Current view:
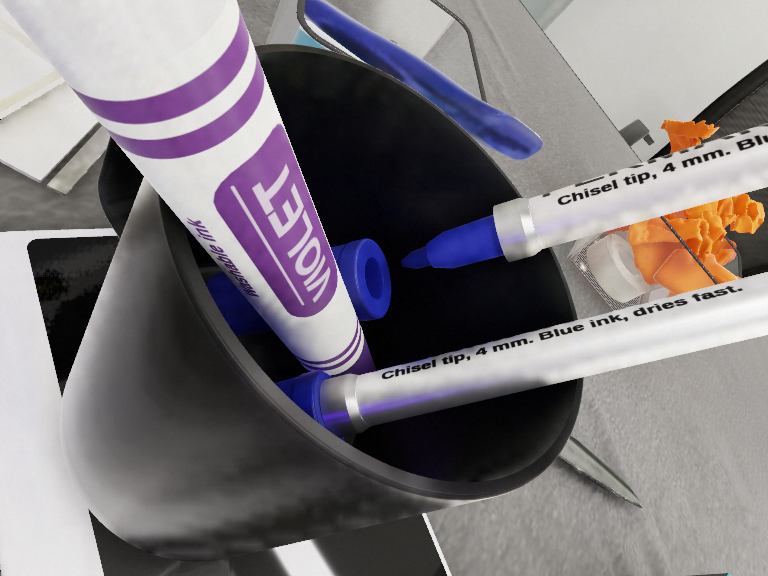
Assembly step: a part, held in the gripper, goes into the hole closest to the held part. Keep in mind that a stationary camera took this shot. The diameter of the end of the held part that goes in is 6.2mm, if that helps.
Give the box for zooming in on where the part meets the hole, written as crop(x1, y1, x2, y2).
crop(310, 120, 550, 360)
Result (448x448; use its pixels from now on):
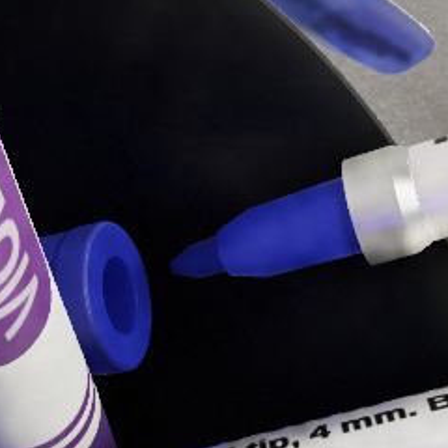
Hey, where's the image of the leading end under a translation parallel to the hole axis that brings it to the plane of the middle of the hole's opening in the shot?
[112, 279]
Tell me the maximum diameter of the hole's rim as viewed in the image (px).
75
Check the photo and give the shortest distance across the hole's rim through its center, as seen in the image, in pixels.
32
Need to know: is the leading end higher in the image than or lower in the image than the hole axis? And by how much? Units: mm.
2 mm higher
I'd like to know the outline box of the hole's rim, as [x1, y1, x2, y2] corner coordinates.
[103, 259, 137, 333]
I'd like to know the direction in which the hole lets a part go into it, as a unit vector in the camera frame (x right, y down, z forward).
[-0.90, 0.15, 0.40]
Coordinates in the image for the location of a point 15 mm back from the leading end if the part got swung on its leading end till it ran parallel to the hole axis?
[292, 246]
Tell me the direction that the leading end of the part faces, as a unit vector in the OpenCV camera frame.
[-0.89, 0.24, 0.39]
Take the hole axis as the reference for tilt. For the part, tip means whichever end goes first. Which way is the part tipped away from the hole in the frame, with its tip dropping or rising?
dropping
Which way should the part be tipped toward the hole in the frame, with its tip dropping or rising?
rising
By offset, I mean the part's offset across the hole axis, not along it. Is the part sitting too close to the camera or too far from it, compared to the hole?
Too close
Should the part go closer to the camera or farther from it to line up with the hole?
Farther
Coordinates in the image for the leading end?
[171, 268]
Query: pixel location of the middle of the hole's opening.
[120, 295]
